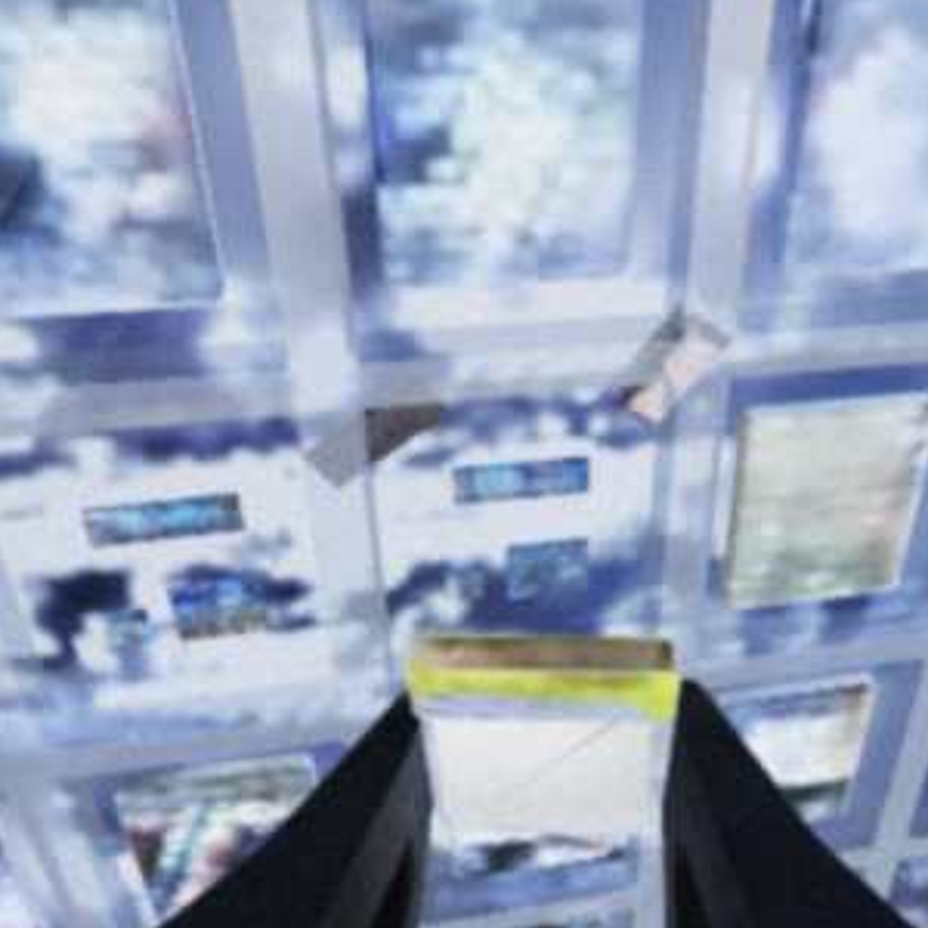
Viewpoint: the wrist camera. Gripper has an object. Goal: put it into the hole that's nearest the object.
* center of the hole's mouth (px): [524, 555]
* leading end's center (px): [549, 719]
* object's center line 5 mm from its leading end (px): [547, 762]
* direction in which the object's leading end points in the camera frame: [0.02, -0.67, 0.74]
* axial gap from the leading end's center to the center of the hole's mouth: 22 mm
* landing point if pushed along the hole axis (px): [521, 585]

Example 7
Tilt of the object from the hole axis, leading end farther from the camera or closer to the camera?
closer

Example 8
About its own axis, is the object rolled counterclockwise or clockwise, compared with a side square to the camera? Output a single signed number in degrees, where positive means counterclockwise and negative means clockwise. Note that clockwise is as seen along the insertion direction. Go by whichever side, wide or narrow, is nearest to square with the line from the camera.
4

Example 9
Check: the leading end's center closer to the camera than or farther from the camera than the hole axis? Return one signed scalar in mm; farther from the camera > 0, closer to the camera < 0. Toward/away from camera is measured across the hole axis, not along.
5

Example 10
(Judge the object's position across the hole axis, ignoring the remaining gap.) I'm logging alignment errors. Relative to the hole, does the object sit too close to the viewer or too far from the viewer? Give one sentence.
It sits too far from the viewer.

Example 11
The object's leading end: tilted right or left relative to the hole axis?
right

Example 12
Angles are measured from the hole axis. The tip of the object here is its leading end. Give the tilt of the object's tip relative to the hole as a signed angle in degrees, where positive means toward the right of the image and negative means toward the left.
+14°

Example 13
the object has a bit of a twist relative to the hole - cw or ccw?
ccw
